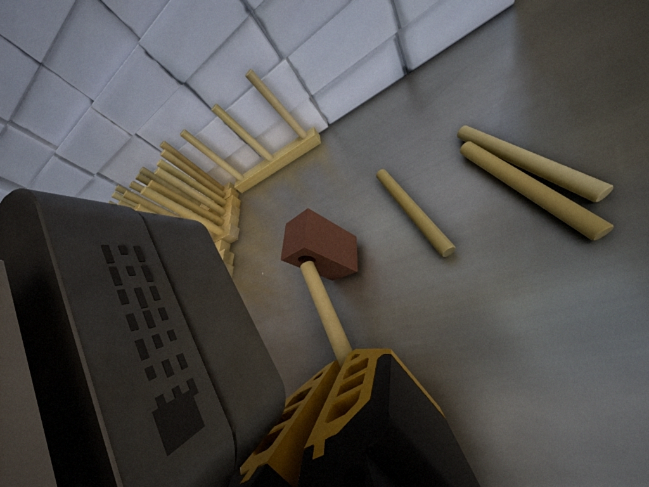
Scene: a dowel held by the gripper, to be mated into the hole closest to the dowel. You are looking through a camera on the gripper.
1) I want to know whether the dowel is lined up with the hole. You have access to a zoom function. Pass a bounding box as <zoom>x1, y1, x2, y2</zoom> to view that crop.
<zoom>240, 230, 340, 330</zoom>
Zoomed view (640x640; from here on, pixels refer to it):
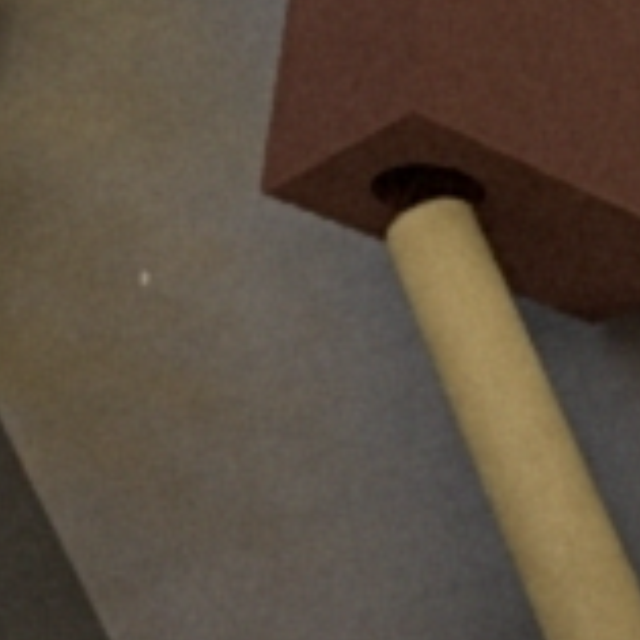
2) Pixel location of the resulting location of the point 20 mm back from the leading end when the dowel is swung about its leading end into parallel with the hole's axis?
(410, 417)
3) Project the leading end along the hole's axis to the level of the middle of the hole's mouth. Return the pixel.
(430, 190)
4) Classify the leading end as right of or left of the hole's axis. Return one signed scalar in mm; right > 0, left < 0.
+0.2
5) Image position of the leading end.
(427, 222)
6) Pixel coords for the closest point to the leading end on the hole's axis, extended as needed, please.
(425, 223)
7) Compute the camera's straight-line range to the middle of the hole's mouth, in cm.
15.6 cm
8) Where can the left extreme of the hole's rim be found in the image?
(369, 186)
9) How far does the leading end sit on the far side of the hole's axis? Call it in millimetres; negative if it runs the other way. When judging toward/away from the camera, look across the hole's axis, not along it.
-0.3
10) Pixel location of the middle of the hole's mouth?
(427, 191)
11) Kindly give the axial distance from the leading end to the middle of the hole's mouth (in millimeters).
3.6
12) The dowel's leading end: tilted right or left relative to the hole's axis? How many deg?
24° left
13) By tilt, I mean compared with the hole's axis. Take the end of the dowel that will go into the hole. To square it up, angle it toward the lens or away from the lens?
Toward the lens
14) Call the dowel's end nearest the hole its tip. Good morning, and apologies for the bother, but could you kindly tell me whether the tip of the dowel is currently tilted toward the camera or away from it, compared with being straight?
Away
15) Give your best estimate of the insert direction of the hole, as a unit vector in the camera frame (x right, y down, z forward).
[0.04, -0.86, 0.51]
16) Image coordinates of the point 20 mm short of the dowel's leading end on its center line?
(501, 398)
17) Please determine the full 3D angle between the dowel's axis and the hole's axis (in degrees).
25
